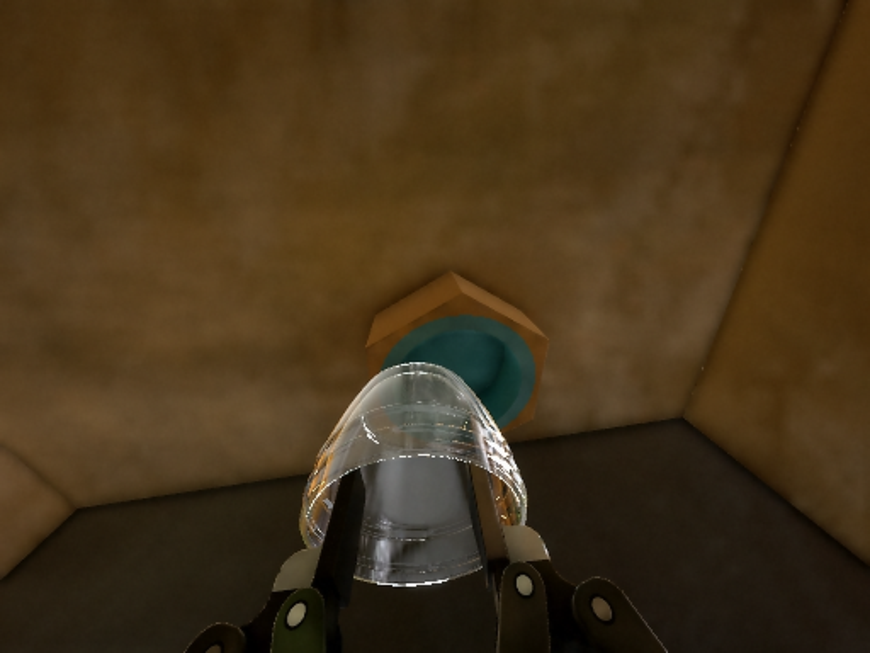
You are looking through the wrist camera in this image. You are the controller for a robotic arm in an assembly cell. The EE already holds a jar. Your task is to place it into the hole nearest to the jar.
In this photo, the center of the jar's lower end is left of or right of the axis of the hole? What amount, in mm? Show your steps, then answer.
Leading end at (417, 407), hole at (458, 387)
Gap along the axis ≈ 12.2 mm
Pushed straight in, it lands at (416, 393)
Its miss has a component of 41.8 px left
Scale that way ≈ 1.58 px/mm
Offset = 41.8 / 1.58 = 26.5 mm
=> left, 26.5 mm
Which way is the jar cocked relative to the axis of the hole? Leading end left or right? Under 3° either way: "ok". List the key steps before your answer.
Leading end at (417, 407)
50 mm back along its center line: (416, 491)
If it were straight, that would be at (420, 491)
The difference has a component of 3.9 px left
At about 2.39 px/mm, that's 3.9 / 2.39 = 1.6 mm
Its tail end leans asin(1.6 / 50) = 2° that way, so its leading end points right
=> ok
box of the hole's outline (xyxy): [393, 330, 521, 434]
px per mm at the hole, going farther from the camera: 1.3
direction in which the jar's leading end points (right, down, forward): [-0.05, -0.42, 0.90]
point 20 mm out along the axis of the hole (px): (463, 410)
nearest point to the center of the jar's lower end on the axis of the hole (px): (461, 401)
